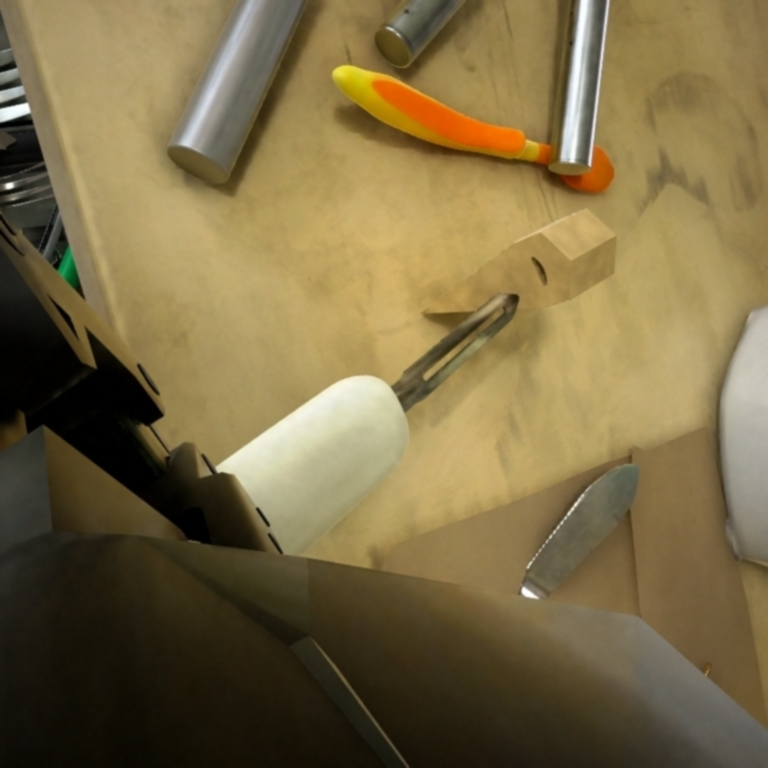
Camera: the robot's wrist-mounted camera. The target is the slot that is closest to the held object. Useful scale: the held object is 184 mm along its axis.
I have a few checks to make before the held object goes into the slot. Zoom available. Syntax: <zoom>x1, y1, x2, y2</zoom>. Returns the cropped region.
<zoom>450, 230, 600, 380</zoom>
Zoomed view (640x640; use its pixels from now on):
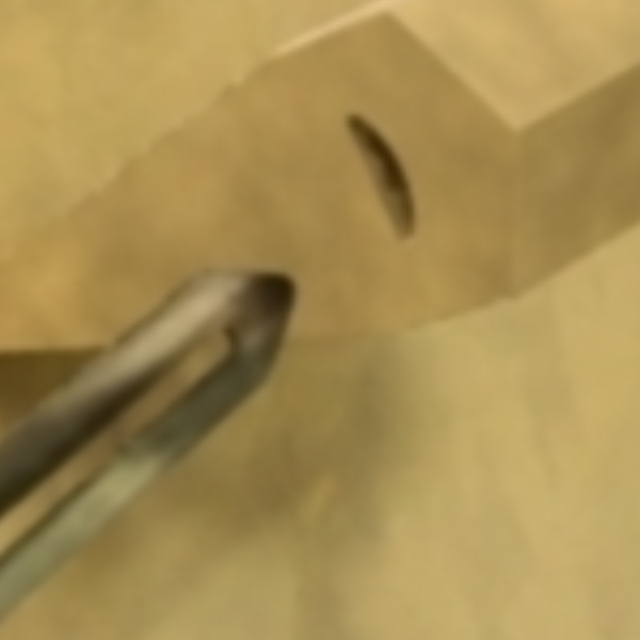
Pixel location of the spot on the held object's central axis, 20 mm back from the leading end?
x=146, y=399
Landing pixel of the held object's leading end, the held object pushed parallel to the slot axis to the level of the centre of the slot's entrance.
x=349, y=250
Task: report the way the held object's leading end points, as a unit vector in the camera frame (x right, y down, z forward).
[0.63, -0.49, 0.60]
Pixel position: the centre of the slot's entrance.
x=387, y=176
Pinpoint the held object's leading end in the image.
x=291, y=283
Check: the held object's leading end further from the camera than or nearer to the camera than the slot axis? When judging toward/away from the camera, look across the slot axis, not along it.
further
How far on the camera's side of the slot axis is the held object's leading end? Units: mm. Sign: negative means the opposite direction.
-7.3
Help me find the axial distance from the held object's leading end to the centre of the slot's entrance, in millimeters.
6.9 mm
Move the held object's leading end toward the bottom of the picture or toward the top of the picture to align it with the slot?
up
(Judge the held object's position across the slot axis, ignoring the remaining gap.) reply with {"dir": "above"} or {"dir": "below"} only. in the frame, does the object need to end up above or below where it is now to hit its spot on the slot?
{"dir": "above"}
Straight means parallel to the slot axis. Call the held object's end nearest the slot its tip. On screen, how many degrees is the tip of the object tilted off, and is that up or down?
6°, up
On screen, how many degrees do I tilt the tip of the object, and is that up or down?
6°, down
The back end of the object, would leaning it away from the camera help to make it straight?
Yes
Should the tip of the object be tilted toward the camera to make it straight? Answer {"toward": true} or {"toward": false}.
{"toward": true}
